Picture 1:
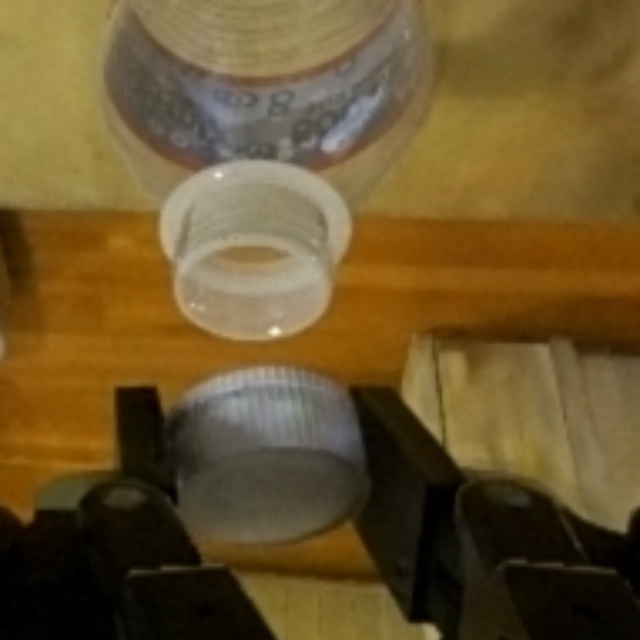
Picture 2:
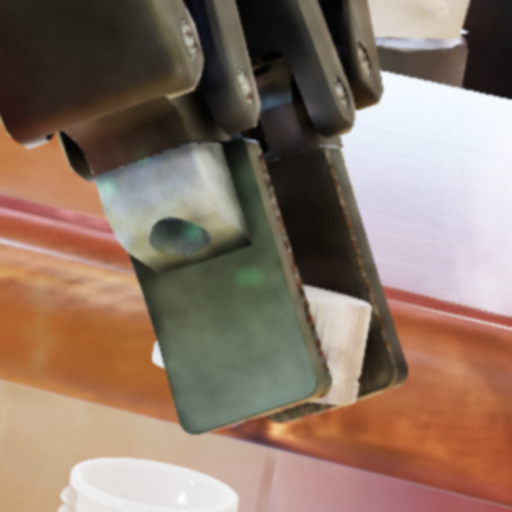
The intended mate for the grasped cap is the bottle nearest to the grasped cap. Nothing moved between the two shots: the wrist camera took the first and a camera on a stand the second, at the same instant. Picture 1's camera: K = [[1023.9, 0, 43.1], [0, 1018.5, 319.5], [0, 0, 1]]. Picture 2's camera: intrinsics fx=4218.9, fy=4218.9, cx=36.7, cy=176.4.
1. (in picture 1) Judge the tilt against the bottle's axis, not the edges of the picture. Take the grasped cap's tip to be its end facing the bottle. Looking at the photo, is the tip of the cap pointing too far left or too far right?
It's pointing too far left.
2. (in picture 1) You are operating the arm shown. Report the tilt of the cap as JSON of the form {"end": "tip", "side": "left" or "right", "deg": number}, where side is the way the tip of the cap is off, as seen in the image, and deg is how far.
{"end": "tip", "side": "left", "deg": 9}
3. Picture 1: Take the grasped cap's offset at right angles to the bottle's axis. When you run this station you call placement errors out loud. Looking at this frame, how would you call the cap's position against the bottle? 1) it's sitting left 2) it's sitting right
2
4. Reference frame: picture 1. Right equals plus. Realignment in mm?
-2 mm
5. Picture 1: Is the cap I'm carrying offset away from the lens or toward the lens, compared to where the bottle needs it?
It's offset away from the lens.
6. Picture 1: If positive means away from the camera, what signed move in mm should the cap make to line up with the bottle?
-11 mm
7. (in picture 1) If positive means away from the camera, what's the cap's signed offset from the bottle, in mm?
+11 mm
